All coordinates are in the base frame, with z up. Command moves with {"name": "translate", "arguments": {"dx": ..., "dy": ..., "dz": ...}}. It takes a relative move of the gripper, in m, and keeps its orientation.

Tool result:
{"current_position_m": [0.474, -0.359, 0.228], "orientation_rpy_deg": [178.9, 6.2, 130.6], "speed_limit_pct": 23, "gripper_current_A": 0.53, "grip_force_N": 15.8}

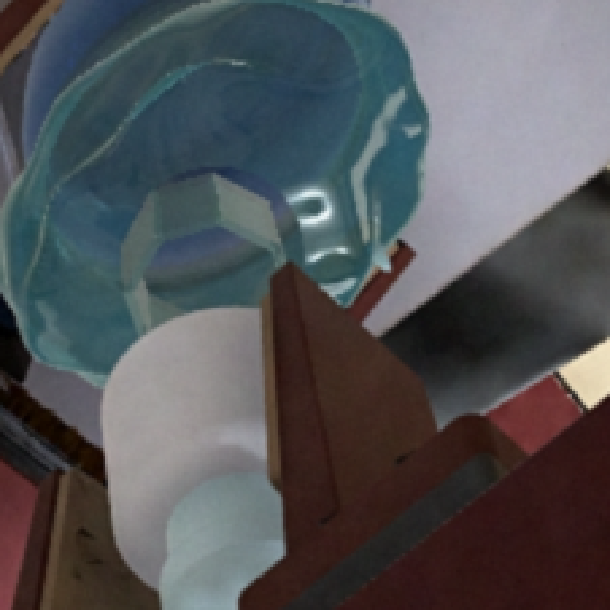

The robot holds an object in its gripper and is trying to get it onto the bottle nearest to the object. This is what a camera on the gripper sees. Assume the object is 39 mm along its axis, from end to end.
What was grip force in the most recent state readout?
15.8 N
